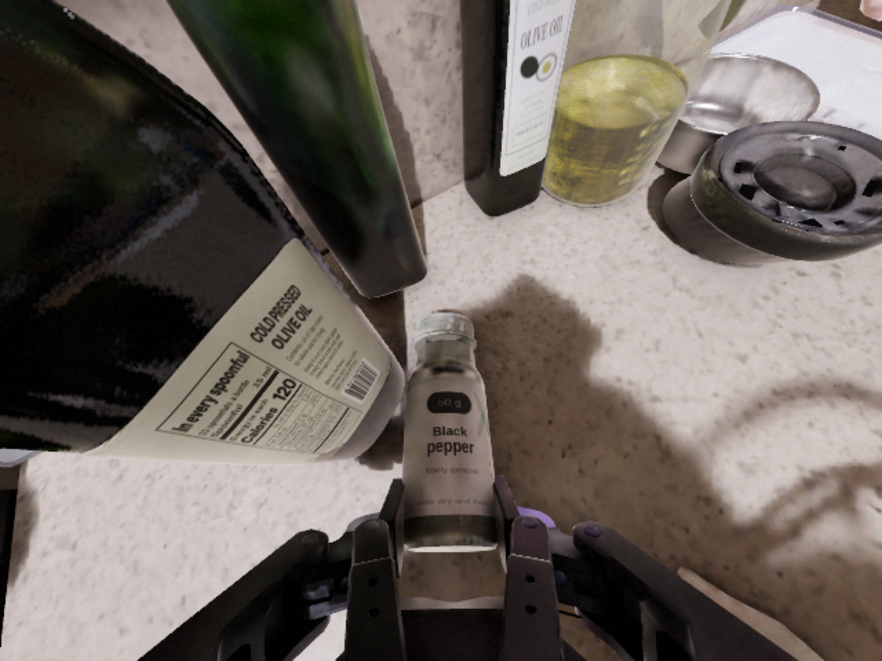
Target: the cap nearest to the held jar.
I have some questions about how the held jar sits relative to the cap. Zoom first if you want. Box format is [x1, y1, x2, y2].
[320, 280, 640, 600]
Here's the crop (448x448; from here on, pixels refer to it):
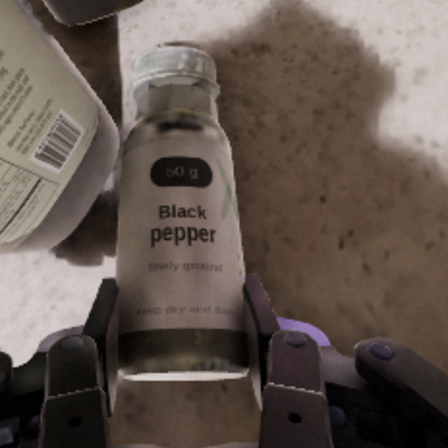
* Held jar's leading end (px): (175, 108)
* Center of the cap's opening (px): (173, 94)
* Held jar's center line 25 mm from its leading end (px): (177, 157)
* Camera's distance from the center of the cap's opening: 19.7 cm
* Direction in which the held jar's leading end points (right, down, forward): [-0.01, -0.77, 0.63]
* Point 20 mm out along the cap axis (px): (175, 135)
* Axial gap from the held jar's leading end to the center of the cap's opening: 7.9 mm
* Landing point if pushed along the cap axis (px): (175, 92)
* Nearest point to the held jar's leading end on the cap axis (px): (174, 110)
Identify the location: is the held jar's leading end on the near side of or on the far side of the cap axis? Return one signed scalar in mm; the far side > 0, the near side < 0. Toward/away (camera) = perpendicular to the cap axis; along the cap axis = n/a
-2.3
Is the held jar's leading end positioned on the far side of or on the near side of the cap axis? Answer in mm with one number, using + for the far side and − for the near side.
-2.3
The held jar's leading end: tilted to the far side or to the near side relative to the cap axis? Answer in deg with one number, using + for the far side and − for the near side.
11
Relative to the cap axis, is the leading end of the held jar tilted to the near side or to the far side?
Far side
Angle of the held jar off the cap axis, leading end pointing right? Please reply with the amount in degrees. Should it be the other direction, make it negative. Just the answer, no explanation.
1
